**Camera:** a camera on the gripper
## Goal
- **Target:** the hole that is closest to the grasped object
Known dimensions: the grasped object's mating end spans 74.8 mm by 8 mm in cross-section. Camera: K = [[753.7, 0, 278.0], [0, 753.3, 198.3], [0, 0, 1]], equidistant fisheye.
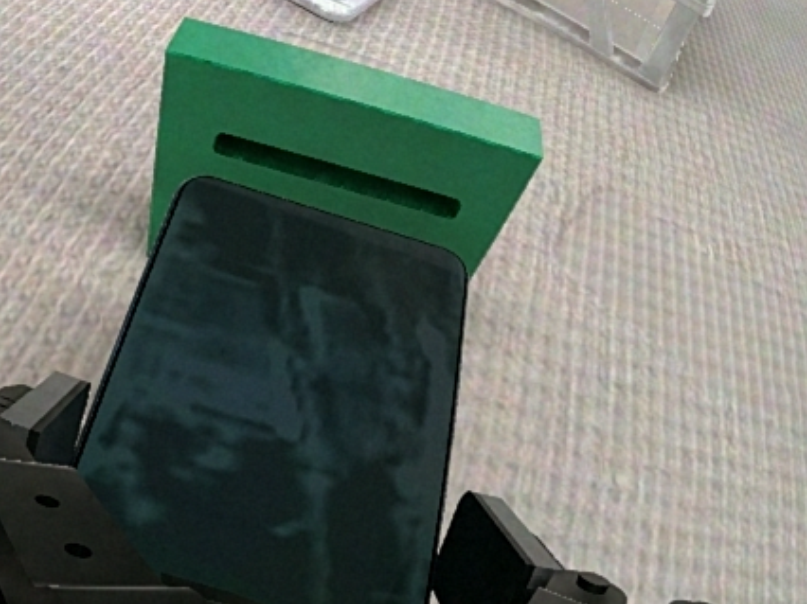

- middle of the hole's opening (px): (337,176)
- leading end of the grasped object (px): (329,217)
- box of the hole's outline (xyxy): [211, 130, 464, 220]
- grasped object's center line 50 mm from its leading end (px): (285,398)
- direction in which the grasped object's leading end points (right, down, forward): [0.22, -0.75, 0.63]
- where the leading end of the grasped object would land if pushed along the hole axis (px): (347,132)
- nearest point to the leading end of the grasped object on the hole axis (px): (319,260)
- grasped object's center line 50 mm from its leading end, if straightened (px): (290,390)
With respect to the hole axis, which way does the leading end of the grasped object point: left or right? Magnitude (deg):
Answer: right, 1°
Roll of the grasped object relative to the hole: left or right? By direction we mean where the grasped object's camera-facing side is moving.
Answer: right
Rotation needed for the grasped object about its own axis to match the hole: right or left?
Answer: left
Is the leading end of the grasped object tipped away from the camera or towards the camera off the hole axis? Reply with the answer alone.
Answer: towards
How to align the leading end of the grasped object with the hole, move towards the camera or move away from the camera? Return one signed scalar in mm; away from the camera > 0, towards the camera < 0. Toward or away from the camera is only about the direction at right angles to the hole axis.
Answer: +17.1
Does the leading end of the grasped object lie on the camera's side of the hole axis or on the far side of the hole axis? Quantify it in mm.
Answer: camera's side, 17.1 mm
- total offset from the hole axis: 17.1 mm
